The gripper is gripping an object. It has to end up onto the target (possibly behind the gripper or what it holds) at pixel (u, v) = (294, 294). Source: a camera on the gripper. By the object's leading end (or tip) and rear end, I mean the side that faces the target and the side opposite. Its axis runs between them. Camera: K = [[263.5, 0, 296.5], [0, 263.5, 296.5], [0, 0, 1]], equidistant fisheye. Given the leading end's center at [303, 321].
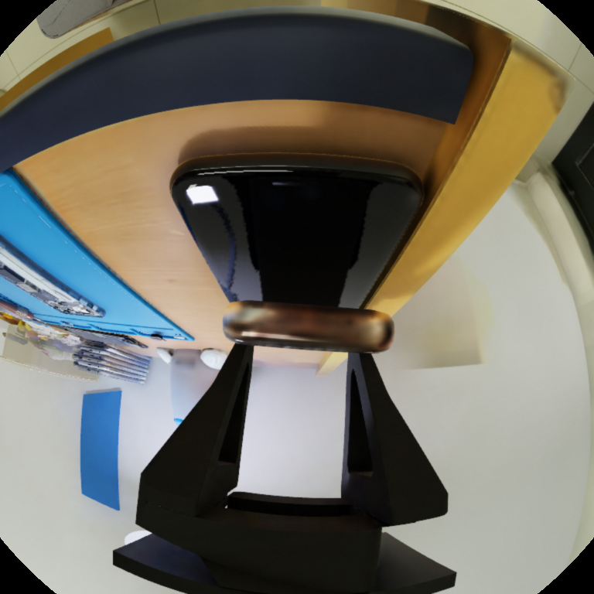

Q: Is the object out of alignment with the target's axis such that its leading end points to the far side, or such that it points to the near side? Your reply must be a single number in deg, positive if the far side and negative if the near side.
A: -12.7
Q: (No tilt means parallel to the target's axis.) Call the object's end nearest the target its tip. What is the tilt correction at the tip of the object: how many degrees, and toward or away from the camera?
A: 12.7° away from the camera
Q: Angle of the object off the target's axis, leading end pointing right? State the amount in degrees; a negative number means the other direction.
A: 2.6
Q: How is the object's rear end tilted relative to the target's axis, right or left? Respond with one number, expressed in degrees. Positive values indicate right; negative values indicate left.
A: -2.6
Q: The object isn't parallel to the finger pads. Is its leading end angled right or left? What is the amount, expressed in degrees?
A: 0.3° left
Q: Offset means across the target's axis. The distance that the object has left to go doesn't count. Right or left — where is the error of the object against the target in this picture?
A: Right
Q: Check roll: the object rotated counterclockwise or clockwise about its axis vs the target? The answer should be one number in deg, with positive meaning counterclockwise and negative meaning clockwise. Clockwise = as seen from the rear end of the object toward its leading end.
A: -0.9
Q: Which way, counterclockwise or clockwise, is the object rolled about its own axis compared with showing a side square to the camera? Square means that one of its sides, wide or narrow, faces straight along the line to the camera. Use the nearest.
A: clockwise
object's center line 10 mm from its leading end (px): [301, 344]
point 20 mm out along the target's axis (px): [292, 337]
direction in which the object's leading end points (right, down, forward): [0.08, -0.98, 0.18]
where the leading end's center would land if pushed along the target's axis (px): [304, 294]
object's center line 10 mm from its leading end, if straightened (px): [303, 344]
